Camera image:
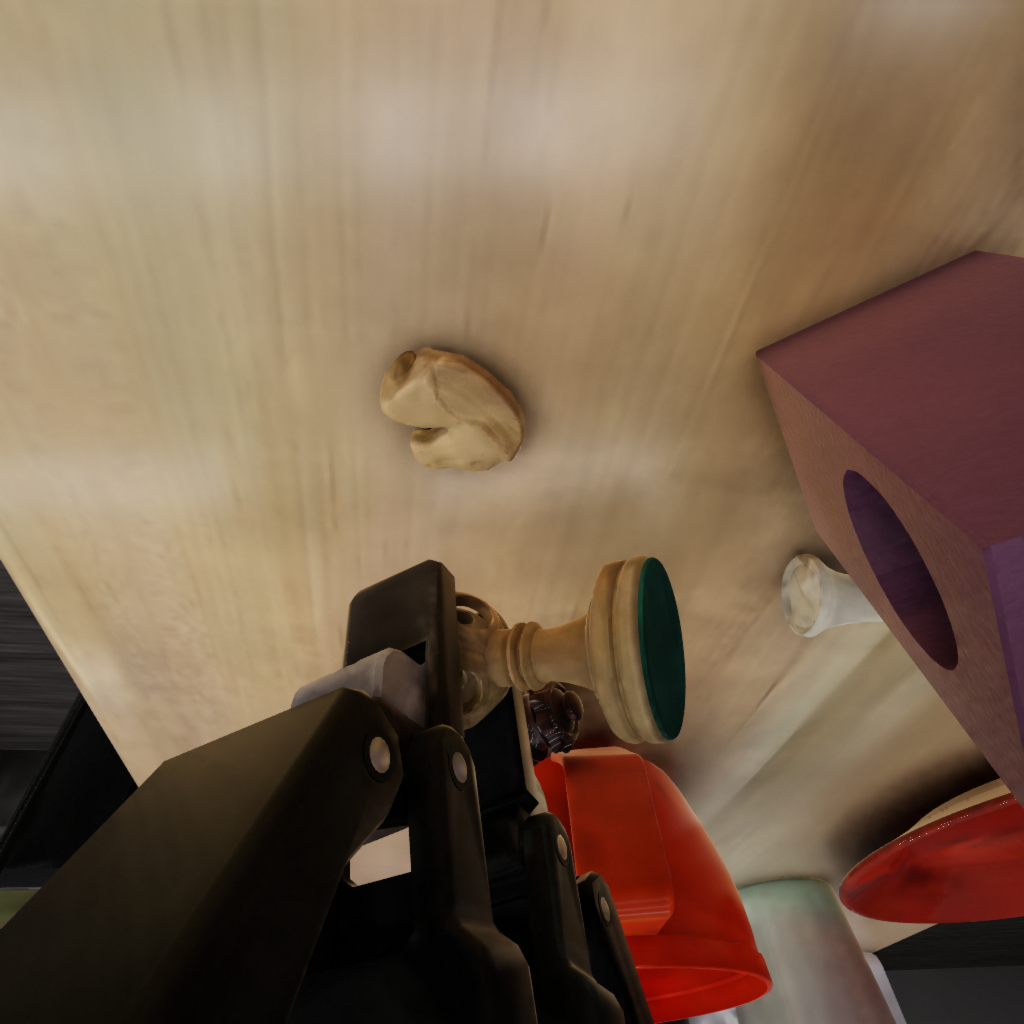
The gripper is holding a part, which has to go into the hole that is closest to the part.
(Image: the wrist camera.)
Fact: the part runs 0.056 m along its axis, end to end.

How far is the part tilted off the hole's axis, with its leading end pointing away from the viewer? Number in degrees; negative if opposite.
-6
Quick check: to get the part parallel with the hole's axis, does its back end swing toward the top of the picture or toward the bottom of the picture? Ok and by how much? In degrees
Down, 14 degrees
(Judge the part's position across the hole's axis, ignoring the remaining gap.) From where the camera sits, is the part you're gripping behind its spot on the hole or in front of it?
In front
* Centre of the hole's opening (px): [894, 566]
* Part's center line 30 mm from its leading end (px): [510, 655]
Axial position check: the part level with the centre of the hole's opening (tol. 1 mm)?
No
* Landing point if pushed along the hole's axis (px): [907, 564]
